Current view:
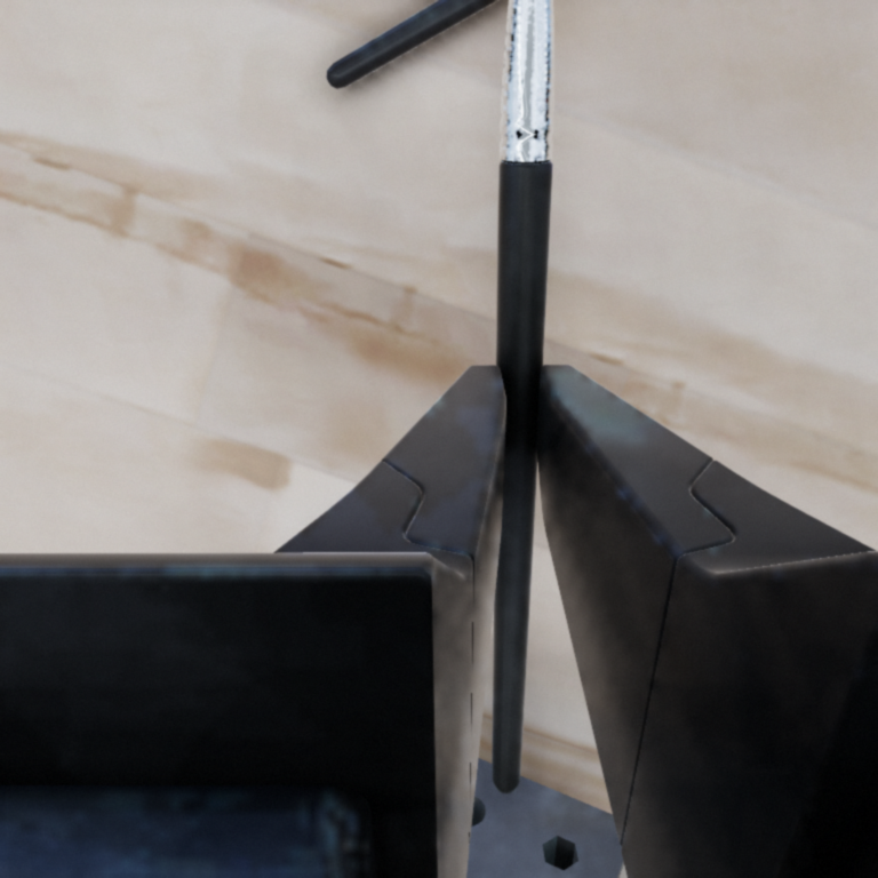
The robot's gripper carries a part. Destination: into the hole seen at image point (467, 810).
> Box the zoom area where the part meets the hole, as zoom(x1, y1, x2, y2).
zoom(410, 628, 660, 878)
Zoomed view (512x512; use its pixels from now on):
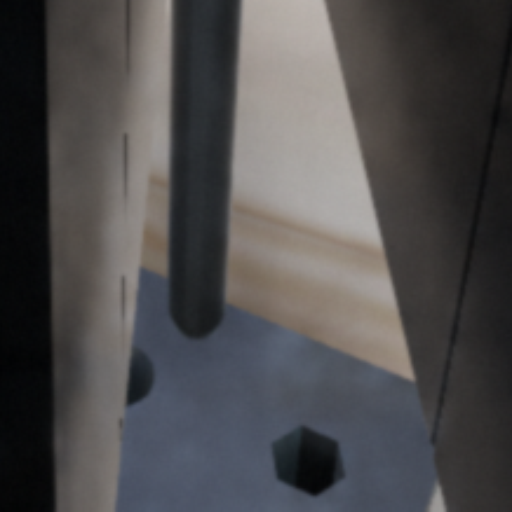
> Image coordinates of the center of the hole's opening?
[117, 373]
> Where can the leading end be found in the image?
[196, 327]
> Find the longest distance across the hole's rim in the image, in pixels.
75 px
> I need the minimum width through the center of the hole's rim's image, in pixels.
64 px
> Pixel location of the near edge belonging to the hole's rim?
[115, 406]
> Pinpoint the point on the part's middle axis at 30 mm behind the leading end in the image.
[203, 58]
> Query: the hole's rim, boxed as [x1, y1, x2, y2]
[80, 342, 154, 406]
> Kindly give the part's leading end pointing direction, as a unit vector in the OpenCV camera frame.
[0.02, 0.89, 0.45]
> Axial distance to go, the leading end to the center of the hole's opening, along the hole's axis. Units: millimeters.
6.9 mm
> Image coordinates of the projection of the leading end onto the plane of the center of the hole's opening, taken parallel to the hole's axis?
[193, 381]
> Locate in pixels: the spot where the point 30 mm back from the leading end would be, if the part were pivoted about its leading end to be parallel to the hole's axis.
[210, 60]
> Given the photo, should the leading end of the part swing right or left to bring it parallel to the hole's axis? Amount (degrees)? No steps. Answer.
left, 1°
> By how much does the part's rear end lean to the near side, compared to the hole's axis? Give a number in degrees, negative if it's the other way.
0
